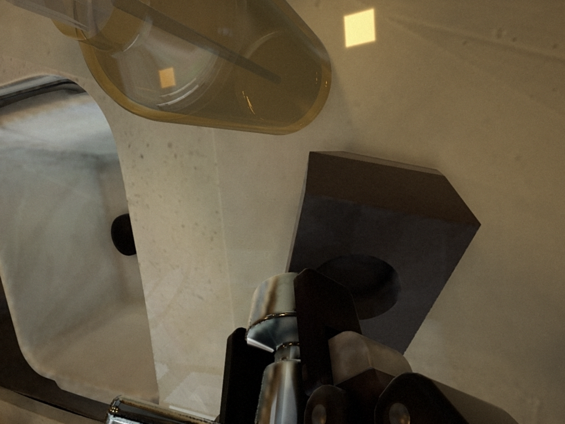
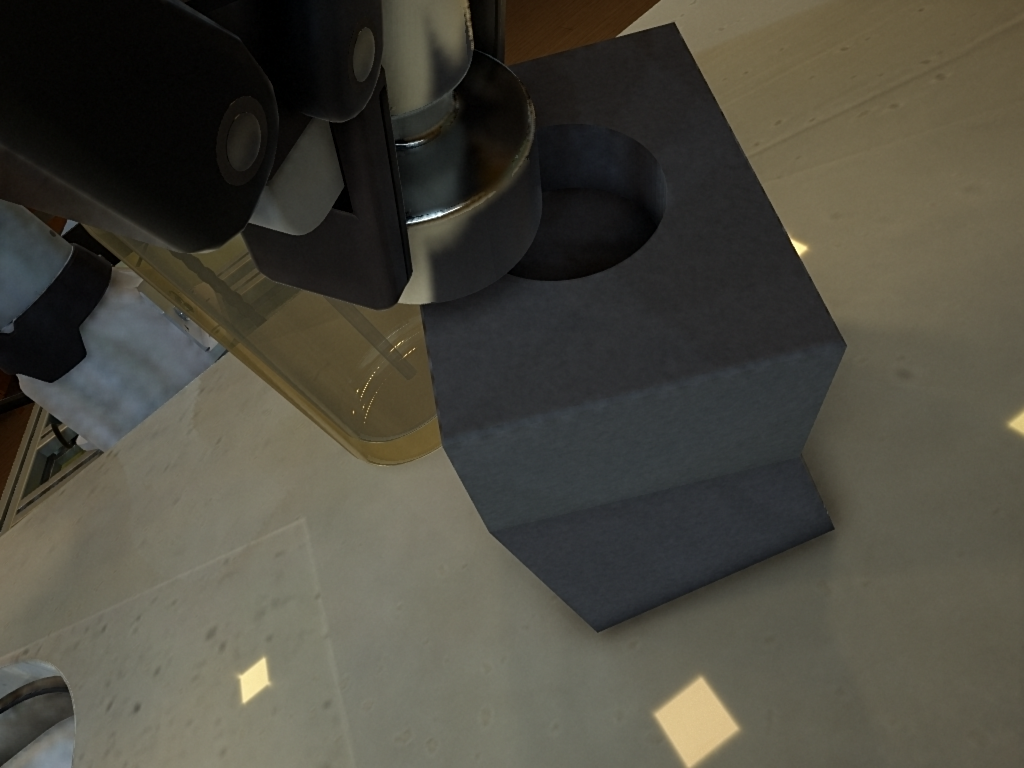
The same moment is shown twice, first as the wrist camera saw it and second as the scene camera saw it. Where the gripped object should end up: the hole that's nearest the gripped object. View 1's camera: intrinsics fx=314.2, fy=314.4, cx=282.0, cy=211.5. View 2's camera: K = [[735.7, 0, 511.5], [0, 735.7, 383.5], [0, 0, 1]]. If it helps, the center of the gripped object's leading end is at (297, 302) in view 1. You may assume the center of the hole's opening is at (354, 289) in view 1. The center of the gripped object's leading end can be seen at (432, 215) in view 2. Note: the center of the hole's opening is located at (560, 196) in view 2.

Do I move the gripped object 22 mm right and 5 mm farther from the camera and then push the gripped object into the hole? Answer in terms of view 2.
No. Tilt the gripped object's tail end 3 degrees left and 3 degrees farther from the camera, pivoting on its leading end. Then make that move, and push it straight in.
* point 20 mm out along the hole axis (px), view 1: (358, 331)
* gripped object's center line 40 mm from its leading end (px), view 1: (293, 415)
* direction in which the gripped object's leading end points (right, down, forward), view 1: [0.07, -0.58, 0.81]
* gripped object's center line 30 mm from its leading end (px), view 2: (388, 57)
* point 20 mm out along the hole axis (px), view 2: (547, 102)
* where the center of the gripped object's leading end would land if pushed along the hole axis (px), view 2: (443, 248)
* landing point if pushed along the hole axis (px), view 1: (299, 288)
